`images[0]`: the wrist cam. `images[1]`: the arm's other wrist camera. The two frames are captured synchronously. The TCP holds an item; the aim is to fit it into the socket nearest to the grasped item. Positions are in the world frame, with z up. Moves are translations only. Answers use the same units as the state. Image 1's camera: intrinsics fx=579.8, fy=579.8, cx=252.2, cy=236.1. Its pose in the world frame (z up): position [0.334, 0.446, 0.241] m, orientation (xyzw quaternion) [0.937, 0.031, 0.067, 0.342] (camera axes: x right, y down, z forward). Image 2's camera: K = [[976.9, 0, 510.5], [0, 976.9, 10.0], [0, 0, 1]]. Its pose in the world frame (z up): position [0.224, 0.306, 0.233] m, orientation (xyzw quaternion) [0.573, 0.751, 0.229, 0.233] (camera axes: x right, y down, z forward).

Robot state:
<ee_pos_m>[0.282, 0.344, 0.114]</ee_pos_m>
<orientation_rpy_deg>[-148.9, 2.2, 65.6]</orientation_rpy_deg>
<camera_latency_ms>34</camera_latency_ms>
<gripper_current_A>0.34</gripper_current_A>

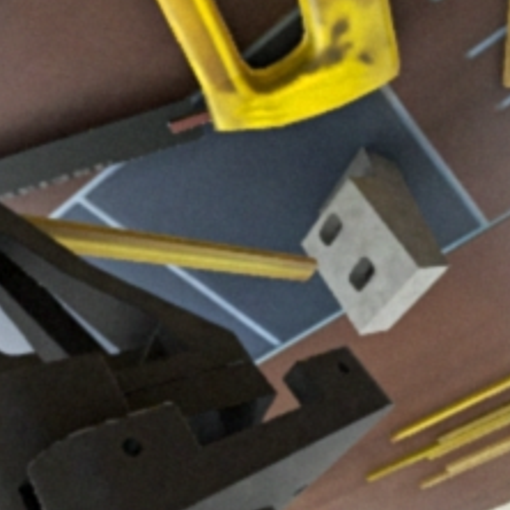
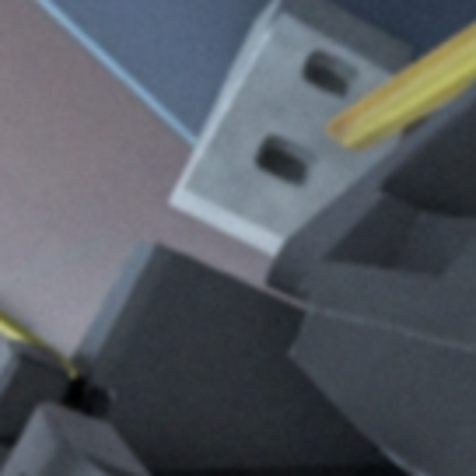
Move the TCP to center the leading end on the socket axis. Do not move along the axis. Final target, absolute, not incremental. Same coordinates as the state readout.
[0.281, 0.339, 0.115]

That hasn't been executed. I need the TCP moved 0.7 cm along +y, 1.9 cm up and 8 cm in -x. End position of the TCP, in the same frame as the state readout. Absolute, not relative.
[0.202, 0.351, 0.133]
